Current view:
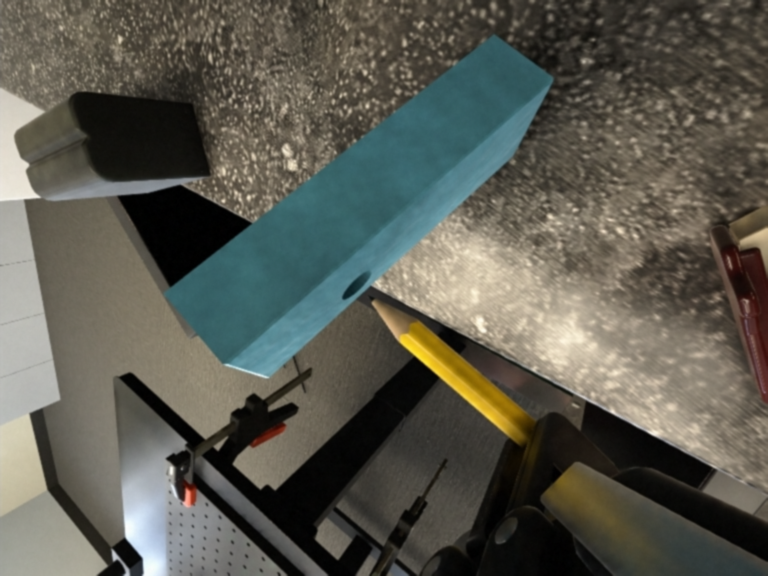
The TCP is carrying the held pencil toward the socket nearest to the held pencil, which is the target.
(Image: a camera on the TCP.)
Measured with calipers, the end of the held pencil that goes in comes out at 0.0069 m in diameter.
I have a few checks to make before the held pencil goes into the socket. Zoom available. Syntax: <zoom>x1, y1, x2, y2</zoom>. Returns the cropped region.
<zoom>290, 250, 430, 390</zoom>
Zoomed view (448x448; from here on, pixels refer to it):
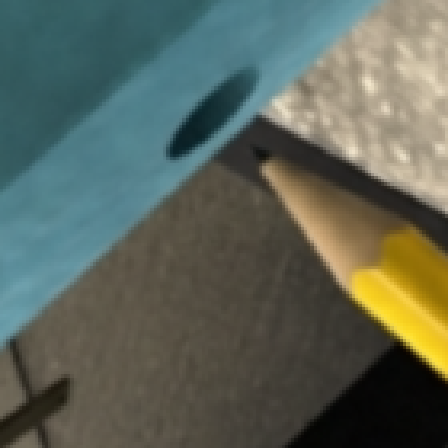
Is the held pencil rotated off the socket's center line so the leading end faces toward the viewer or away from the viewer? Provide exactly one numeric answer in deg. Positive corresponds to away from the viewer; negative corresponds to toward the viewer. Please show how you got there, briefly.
If it were straight, the held pencil would be seen about 77° from end-on
It's seen about 84° from end-on
Its back end leans 84 - 77 = 7° away from the viewer, so its leading end points toward the viewer
Answer: -7
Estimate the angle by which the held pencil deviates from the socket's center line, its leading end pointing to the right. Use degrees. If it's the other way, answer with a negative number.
-4
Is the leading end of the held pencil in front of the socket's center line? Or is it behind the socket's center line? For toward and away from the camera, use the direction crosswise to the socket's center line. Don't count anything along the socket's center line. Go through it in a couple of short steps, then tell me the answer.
Leading end at (247, 144), socket at (214, 112)
Gap along the axis ≈ 4.7 mm
Pushed straight in, it lands at (209, 106)
Its miss has a component of 8.6 px toward the viewer
Scale that way ≈ 3.06 px/mm
Offset = 8.6 / 3.06 = 2.8 mm
Answer: In front
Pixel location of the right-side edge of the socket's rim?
(260, 67)
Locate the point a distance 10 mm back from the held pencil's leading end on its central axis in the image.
(338, 222)
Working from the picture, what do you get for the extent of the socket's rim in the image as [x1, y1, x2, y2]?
[166, 65, 261, 158]
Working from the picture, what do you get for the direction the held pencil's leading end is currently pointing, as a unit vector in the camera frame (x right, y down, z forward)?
[-0.76, -0.65, 0.08]
